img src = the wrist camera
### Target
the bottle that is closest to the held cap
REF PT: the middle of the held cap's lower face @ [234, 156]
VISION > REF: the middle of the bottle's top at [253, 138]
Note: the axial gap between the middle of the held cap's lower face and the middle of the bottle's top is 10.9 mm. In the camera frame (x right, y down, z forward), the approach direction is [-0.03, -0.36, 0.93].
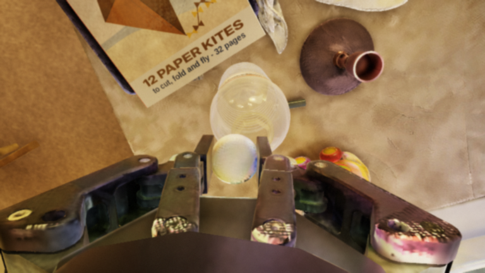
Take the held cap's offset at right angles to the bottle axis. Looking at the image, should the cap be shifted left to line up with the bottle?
No
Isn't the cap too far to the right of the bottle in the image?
No
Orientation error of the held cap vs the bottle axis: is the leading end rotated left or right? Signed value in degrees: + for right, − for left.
0.8
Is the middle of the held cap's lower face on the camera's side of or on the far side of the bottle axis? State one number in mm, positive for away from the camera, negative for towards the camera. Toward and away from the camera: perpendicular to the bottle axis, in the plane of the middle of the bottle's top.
6
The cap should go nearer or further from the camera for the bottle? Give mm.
Nearer, 6 mm.
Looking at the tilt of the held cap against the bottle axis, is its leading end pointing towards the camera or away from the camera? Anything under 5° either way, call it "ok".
away
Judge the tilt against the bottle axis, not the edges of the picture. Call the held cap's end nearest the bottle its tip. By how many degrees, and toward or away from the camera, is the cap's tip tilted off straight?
8.2 degrees, away from the camera.
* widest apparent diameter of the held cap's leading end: 47 px
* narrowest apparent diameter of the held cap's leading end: 45 px
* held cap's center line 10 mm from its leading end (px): [234, 161]
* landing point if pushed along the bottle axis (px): [234, 149]
